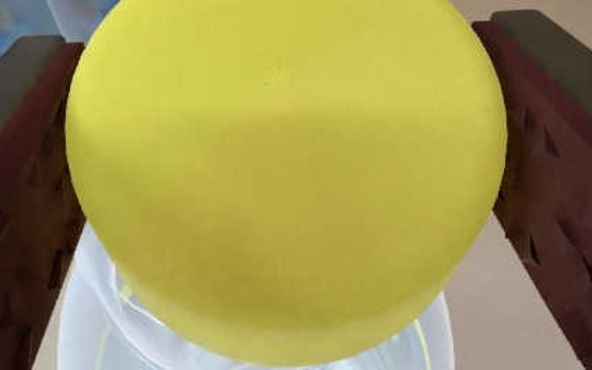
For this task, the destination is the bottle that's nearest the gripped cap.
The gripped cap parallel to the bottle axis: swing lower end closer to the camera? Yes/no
yes

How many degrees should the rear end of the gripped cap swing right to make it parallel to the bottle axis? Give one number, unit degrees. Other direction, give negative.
-1

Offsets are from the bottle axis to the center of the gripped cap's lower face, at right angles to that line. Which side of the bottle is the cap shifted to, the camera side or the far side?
The camera side, 0.9 mm.

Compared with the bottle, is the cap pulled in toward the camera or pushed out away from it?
Pulled in

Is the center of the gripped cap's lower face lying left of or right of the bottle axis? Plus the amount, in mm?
6.3 mm right

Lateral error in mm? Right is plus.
6.3 mm

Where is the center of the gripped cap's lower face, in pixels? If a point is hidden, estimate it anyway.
(281, 164)

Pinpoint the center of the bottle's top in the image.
(226, 175)

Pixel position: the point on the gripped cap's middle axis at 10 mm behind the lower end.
(281, 121)

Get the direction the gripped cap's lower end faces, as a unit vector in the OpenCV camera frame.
[0.05, 0.59, 0.81]

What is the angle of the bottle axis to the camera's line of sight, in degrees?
29

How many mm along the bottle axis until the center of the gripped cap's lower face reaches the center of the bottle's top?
2.8 mm

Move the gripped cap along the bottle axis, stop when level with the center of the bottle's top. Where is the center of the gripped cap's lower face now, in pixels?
(281, 176)

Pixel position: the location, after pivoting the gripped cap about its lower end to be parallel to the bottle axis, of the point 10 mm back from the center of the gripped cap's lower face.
(278, 113)
